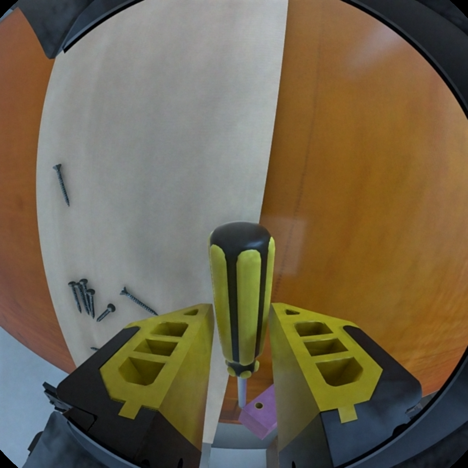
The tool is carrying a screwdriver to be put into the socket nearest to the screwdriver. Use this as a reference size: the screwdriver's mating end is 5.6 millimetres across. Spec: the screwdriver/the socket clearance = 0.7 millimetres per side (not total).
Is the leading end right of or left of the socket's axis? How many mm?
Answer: left, 12.9 mm

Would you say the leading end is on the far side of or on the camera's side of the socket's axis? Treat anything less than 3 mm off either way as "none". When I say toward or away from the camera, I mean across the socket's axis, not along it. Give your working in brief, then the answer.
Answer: Leading end at (242, 408), socket at (259, 405)
Gap along the axis ≈ 4.5 mm
Pushed straight in, it lands at (241, 410)
Its miss has a component of 10.1 px towards the camera
Scale that way ≈ 0.91 px/mm
Offset = 10.1 / 0.91 = 11.1 mm
So: camera's side

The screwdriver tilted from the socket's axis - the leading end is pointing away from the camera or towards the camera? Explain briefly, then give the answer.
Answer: Leading end at (242, 408)
50 mm back along its center line: (242, 387)
If it were straight, that would be at (252, 376)
The difference has a component of 12.6 px towards the camera
At about 1.1 px/mm, that's 12.6 / 1.1 = 11.5 mm
Its rear end leans asin(11.5 / 50) = 13° that way, so its leading end points away from the camera
So: away

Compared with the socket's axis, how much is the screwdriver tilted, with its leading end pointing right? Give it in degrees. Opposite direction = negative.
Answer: 4

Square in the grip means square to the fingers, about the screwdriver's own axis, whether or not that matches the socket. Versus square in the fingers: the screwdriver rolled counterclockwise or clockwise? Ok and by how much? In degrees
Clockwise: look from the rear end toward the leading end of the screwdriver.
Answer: Hard to tell from this view: probably between 40° clockwise and 8° counterclockwise. A closer look or another angle would help.
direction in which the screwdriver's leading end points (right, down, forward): [0.03, 0.89, 0.45]
